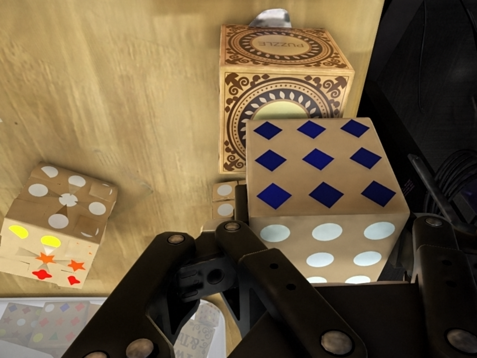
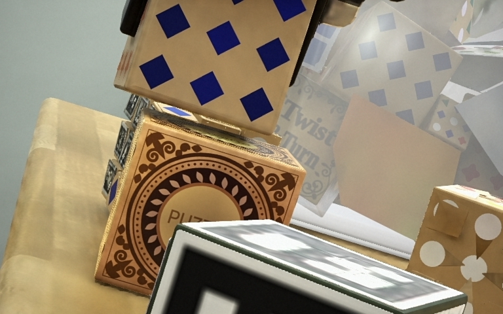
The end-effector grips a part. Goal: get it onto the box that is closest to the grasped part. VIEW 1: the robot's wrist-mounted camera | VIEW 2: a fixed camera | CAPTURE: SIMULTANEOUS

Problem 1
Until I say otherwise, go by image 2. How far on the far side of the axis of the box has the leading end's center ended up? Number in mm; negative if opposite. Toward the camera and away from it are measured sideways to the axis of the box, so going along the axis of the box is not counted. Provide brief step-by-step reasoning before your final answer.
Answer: Image 2: leading end at [188, 111], box at [220, 135]
Image 1: leading end at [301, 161], box at [280, 128]
Let g be the gap along the axis, d the offset away from image 2's camera, and s the offset to the right in image 2
s ≈ -13.7 mm
In image 2 it looks 4.9 mm out along the axis: 1.0 g + 0.09 d = 4.9
In image 1 it looks 18.6 mm out along the axis: 0.56 g + 0.77 d - 0.29 s = 18.6
Solving: g = 3.4 mm, d = 16.5 mm
Final answer: 16.5

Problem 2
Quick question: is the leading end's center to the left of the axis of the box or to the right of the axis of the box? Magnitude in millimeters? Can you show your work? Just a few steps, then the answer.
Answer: Leading end at [188, 111], box at [220, 135]
Gap along the axis ≈ 3.4 mm
Pushed straight on, it lands at [185, 120]
Its miss has a component of 37.7 px to the left
Scale that way ≈ 2.75 px/mm
Offset = 37.7 / 2.75 = 13.7 mm
Final answer: Left, 13.7 mm

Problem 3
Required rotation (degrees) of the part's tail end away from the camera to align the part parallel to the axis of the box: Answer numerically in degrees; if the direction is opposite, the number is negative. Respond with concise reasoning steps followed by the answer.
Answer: If it were straight, the part would be seen about 85° from end-on
It's seen about 90° from end-on
Its tail end leans 90 - 85 = 5° further from the camera, so its leading end points nearer to the camera
Final answer: -5

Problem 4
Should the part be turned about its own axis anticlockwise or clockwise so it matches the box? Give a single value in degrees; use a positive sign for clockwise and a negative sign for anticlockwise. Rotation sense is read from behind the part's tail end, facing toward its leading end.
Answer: 4
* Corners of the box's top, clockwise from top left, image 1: [218, 66], [356, 69], [328, 176], [218, 175]
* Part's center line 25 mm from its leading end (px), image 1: [308, 199]
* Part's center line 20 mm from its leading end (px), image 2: [205, 60]
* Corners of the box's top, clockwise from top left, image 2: [141, 103], [288, 149], [308, 170], [143, 120]
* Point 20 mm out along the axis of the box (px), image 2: [237, 82]
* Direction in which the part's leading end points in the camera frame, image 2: [-0.31, 0.95, 0.01]
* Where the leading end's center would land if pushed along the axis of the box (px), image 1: [300, 157]

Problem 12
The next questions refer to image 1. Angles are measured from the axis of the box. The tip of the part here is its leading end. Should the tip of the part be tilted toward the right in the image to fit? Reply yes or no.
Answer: no

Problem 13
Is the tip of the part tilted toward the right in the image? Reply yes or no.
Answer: yes
